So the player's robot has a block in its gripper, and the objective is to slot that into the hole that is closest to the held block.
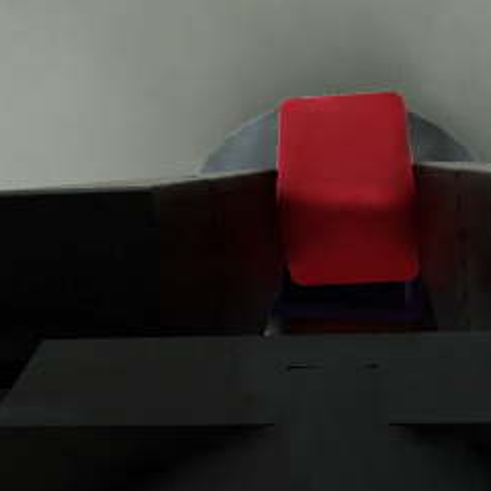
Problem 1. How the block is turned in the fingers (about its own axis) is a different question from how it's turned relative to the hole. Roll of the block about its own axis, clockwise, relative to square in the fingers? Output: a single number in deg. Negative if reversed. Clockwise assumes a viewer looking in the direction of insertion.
-1.2
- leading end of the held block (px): [352, 226]
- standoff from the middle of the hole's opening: 5.0 mm
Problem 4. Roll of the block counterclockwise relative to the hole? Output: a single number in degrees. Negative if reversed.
3.0
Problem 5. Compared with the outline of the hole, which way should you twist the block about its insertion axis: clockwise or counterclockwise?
Twist it clockwise.
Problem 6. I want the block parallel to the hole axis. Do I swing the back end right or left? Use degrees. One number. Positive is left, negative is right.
-4.8
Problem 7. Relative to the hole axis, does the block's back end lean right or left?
left
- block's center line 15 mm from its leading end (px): [347, 180]
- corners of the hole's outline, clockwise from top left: [284, 175], [404, 180], [412, 308], [274, 302]
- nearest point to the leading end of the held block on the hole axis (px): [343, 224]
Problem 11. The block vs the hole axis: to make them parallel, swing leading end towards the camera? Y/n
no
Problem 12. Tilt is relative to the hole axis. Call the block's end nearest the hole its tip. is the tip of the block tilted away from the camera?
no
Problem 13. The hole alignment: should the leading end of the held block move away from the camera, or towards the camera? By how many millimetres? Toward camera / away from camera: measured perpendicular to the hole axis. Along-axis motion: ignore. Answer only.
0.4 mm away
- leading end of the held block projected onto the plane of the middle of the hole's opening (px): [352, 239]
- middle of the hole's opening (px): [343, 237]
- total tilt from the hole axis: 5.5°
